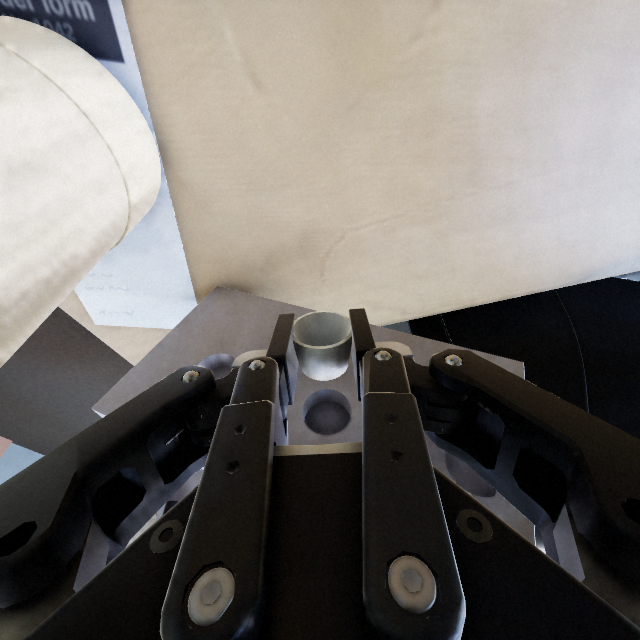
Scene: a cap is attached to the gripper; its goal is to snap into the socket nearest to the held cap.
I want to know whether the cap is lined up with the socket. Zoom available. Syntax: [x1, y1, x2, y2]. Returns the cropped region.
[230, 310, 390, 470]
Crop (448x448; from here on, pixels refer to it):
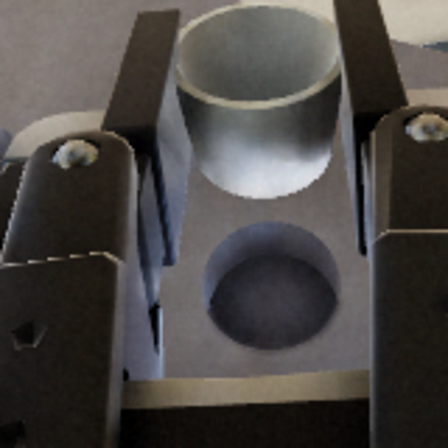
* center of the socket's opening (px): (270, 282)
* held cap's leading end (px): (264, 151)
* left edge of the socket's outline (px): (201, 287)
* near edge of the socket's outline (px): (276, 350)
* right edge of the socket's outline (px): (340, 276)
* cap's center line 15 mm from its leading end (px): (258, 78)
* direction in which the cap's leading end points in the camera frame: [0.06, 0.82, 0.56]
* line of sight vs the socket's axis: 28°
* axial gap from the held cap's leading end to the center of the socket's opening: 32.0 mm
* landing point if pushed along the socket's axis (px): (271, 254)
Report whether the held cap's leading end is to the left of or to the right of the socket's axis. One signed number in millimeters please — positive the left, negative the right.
-0.6
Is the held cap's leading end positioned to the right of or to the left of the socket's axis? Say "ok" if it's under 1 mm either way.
ok
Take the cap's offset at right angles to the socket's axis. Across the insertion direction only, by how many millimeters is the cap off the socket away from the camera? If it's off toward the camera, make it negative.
+5.6 mm
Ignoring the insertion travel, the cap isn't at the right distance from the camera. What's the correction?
Bring it closer to the camera.
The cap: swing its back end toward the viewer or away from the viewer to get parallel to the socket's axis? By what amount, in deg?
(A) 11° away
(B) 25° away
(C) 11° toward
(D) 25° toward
C
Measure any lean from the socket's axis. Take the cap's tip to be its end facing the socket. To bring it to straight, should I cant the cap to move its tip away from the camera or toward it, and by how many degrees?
Tip away from the camera, 11°
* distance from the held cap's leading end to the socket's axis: 5.7 mm
